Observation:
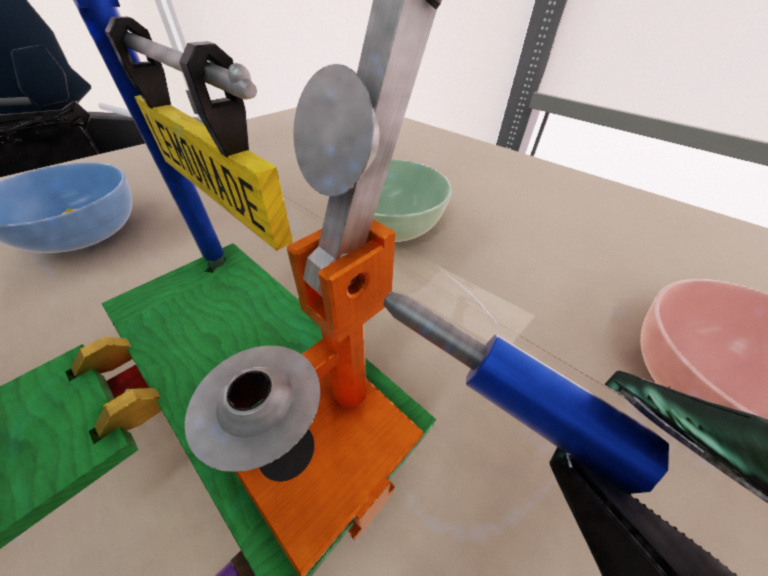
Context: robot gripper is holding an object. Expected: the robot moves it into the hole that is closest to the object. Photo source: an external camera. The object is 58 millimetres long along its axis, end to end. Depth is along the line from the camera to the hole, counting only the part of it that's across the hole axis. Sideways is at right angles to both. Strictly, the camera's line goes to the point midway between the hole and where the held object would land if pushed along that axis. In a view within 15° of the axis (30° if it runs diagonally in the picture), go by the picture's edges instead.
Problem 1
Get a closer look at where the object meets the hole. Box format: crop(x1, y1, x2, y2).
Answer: crop(300, 210, 510, 420)
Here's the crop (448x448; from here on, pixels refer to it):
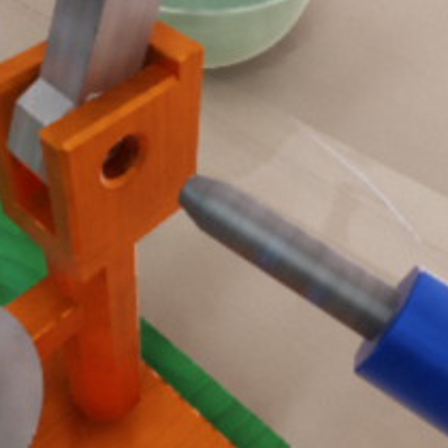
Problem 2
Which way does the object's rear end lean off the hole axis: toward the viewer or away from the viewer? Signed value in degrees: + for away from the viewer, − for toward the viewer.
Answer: 14
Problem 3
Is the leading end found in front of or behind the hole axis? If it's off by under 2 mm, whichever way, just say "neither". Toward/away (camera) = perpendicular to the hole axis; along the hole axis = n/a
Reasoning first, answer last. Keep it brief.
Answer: Leading end at [185, 187], hole at [124, 160]
Gap along the axis ≈ 11.9 mm
Pushed straight in, it lands at [111, 133]
Its miss has a component of 26.4 px toward the viewer
Scale that way ≈ 4.48 px/mm
Offset = 26.4 / 4.48 = 5.9 mm
=> In front
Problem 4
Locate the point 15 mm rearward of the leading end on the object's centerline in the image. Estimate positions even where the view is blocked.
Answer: [304, 264]
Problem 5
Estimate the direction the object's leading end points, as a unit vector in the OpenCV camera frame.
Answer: [-0.82, -0.52, 0.23]
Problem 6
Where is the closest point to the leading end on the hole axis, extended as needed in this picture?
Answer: [194, 212]
